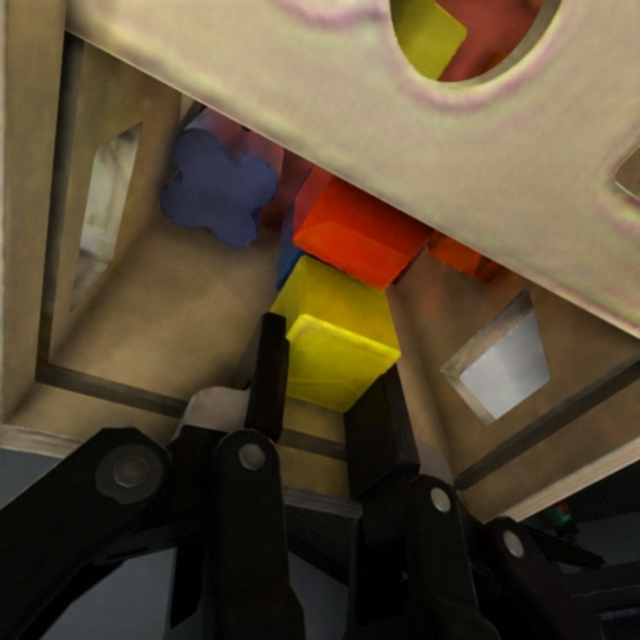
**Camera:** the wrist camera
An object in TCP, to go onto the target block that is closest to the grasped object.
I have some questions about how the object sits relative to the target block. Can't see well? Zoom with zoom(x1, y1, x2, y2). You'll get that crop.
zoom(190, 180, 410, 400)
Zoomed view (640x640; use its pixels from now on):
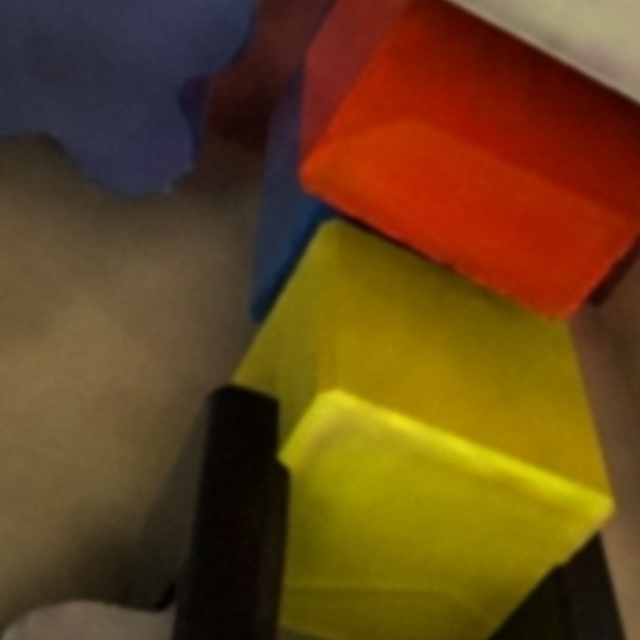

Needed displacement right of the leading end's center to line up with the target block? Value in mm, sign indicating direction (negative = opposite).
2.8

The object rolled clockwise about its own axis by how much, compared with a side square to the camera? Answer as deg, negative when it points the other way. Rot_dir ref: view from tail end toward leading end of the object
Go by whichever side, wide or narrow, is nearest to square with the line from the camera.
31

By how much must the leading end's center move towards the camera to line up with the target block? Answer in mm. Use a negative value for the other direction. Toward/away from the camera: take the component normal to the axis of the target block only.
2.3

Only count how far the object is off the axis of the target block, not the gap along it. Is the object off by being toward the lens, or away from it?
Away from the lens, 2.3 mm.

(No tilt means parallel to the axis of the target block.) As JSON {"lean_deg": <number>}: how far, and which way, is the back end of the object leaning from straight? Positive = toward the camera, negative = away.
{"lean_deg": -2}
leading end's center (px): (388, 368)
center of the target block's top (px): (405, 280)
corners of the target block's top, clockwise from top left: (356, 125), (576, 236), (446, 407), (243, 322)
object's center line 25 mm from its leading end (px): (395, 534)
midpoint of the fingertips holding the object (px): (372, 503)
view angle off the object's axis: 39°
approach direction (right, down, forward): [-0.03, -0.63, 0.77]
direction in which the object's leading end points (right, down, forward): [-0.02, -0.66, 0.75]
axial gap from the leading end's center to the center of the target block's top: 14.1 mm
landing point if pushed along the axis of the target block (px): (383, 298)
